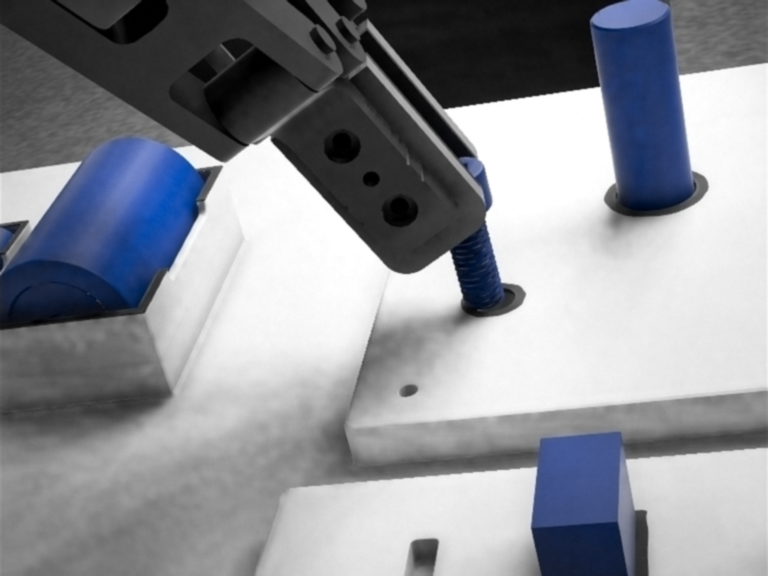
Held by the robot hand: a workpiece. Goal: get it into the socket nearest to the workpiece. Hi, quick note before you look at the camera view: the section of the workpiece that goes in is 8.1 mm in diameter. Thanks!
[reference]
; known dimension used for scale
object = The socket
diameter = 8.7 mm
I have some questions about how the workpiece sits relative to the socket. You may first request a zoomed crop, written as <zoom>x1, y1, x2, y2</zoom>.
<zoom>420, 220, 570, 370</zoom>
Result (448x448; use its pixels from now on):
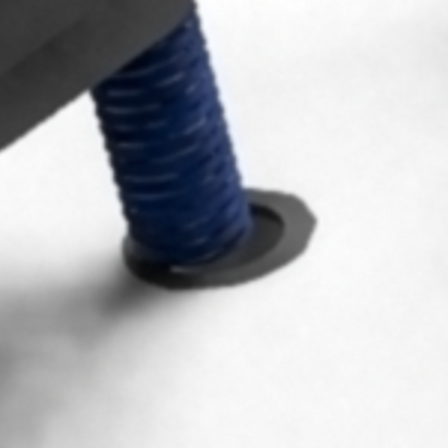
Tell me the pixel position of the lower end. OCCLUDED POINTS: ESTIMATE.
(193, 238)
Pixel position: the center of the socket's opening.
(218, 237)
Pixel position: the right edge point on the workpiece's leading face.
(254, 223)
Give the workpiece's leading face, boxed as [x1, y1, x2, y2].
[132, 206, 254, 272]
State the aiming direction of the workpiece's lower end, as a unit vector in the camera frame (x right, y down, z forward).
[0.26, 0.85, 0.46]
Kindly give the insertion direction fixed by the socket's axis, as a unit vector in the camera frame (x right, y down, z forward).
[0.22, 0.85, 0.48]
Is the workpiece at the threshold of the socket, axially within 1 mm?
Yes
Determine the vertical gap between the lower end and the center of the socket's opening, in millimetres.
0 mm
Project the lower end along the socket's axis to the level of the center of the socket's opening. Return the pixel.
(194, 244)
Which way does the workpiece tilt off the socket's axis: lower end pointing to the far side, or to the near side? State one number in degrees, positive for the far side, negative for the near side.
-0.7
